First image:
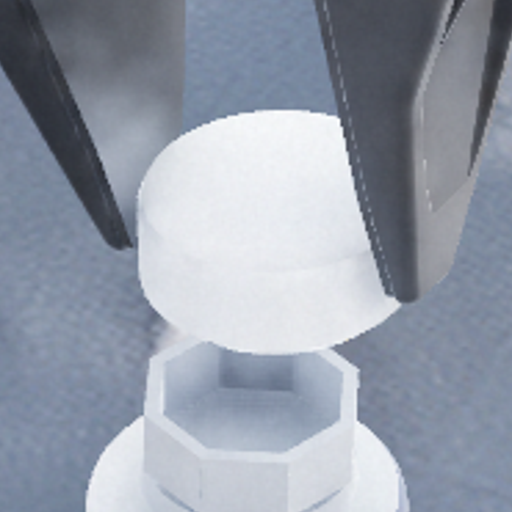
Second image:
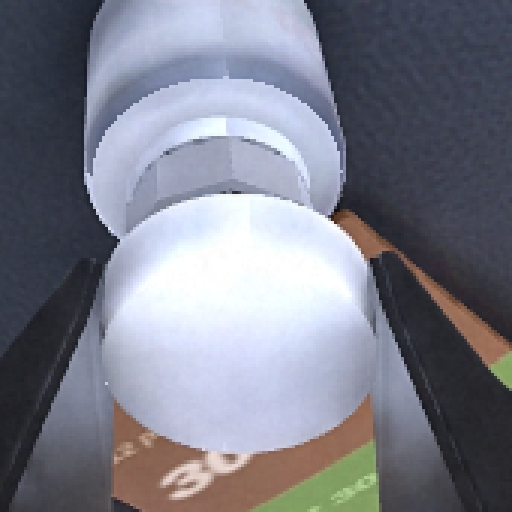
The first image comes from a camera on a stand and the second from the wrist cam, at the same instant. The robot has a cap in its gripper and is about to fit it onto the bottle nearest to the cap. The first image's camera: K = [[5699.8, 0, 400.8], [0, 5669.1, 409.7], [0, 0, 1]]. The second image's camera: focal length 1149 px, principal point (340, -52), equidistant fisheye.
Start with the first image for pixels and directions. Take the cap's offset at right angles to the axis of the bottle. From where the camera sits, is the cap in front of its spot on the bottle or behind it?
behind

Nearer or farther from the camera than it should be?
farther
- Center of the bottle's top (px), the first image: (251, 391)

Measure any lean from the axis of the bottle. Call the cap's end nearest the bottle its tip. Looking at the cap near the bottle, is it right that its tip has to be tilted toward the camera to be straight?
No

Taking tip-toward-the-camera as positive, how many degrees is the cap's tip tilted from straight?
3 degrees
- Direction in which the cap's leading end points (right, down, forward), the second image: [-0.08, -0.44, 0.90]
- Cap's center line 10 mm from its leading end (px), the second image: (239, 360)
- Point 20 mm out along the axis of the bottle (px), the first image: (254, 234)
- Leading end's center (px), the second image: (237, 289)
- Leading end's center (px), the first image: (279, 278)
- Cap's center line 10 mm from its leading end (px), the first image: (276, 195)
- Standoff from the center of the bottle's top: 10.7 mm

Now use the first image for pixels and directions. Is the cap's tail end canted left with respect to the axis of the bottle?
Yes

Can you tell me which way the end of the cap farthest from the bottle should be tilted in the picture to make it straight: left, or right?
Right
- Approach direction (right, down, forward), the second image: [-0.14, -0.47, 0.87]
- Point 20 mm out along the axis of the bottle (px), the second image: (238, 392)
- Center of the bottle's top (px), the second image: (224, 255)
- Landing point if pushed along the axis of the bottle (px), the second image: (230, 220)
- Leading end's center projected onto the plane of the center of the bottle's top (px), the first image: (276, 361)
